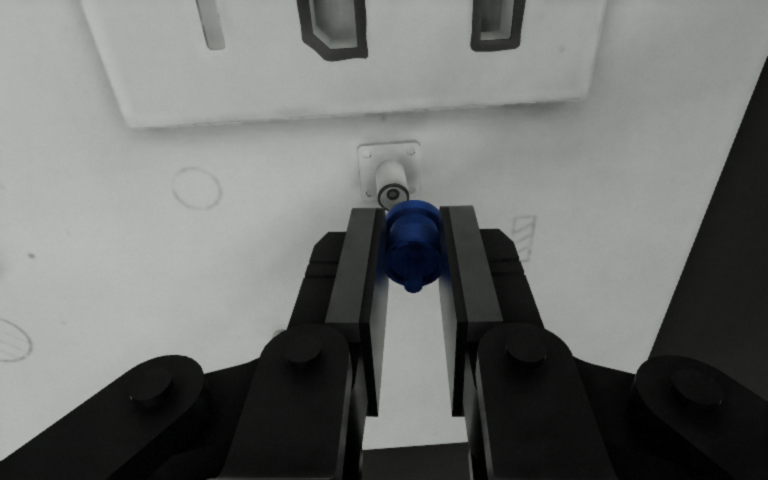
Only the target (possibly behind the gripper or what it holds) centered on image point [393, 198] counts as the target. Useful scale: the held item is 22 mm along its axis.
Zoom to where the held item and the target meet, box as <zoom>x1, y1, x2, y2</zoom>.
<zoom>340, 160, 490, 310</zoom>
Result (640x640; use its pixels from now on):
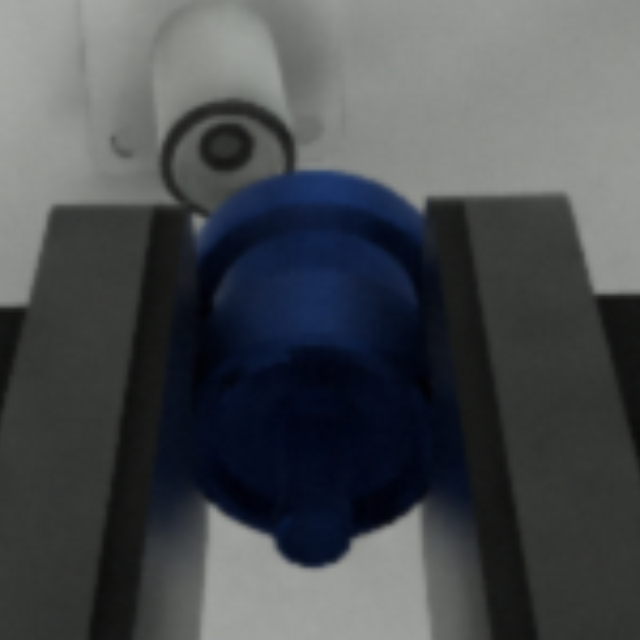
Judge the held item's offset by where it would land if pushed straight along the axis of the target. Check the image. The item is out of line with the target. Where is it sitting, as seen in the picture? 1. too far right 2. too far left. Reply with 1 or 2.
1
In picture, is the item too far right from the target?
Yes
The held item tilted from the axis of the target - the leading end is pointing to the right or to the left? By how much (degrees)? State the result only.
6° right
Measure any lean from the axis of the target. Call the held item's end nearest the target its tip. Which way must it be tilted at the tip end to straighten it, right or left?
left
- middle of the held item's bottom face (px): x=315, y=276
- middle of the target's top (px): x=228, y=165
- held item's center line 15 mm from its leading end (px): x=317, y=445
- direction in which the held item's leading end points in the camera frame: [0.05, -0.59, 0.81]
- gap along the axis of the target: 12.9 mm
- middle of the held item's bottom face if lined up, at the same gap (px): x=244, y=277
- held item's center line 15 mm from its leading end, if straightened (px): x=346, y=436
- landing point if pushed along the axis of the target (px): x=293, y=164
